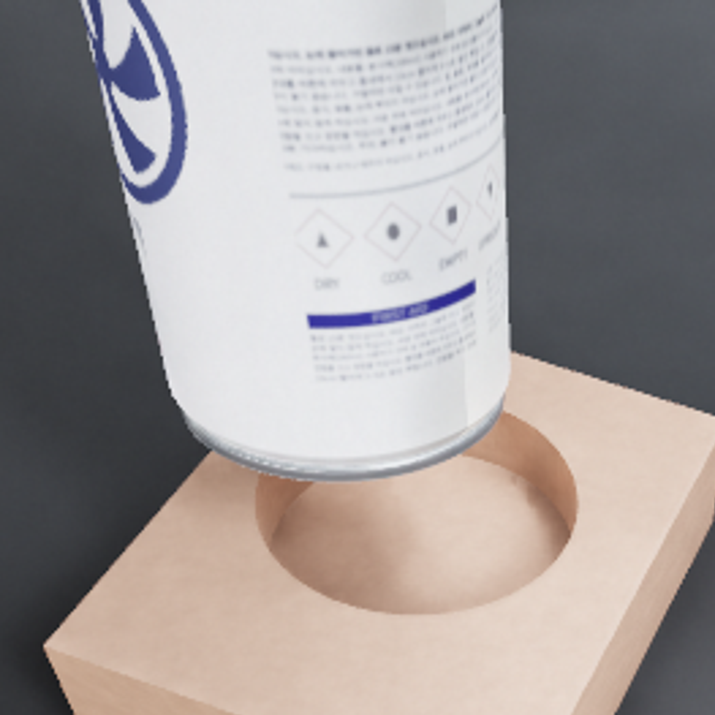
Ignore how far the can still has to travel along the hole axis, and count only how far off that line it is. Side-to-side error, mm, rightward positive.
-11.6 mm

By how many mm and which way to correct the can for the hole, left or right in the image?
11.6 mm right

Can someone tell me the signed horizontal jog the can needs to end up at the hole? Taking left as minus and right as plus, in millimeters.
+11.6 mm

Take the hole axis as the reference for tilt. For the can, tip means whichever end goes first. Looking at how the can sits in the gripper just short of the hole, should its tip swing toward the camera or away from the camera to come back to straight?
Its tip should swing 9° away from the camera.

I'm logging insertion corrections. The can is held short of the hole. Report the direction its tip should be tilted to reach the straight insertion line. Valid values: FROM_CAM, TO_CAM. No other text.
FROM_CAM

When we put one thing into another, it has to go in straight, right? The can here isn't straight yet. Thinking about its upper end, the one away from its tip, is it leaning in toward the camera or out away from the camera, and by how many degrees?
Out away from the camera, 9 degrees.

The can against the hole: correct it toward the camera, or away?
away

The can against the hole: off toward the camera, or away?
toward the camera
